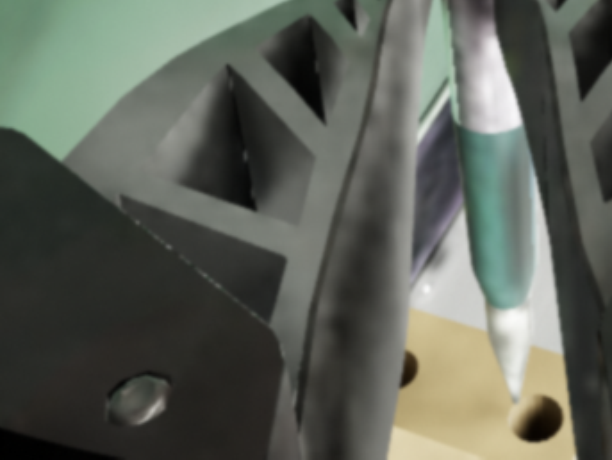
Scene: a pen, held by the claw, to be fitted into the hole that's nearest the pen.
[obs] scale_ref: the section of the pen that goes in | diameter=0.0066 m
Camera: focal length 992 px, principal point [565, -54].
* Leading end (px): [516, 401]
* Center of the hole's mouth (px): [535, 417]
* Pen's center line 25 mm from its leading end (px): [506, 278]
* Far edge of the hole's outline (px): [534, 394]
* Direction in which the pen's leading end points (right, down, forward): [0.03, 0.90, 0.43]
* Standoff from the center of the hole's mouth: 0.20 cm
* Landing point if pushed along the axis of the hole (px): [516, 410]
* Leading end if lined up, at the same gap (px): [535, 408]
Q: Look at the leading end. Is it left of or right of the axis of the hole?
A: Left
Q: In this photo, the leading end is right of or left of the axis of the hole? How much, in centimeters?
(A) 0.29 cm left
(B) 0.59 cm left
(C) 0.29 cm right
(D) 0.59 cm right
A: A
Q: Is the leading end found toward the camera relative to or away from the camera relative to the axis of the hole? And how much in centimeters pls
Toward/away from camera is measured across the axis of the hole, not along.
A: Away, 0.15 cm
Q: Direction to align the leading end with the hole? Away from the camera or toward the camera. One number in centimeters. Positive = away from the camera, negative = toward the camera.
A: -0.15
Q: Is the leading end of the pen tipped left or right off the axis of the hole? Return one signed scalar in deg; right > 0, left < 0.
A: 1
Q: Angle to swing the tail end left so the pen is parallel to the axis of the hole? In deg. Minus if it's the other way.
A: -1
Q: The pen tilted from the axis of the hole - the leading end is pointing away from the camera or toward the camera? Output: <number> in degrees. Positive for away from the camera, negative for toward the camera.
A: -1
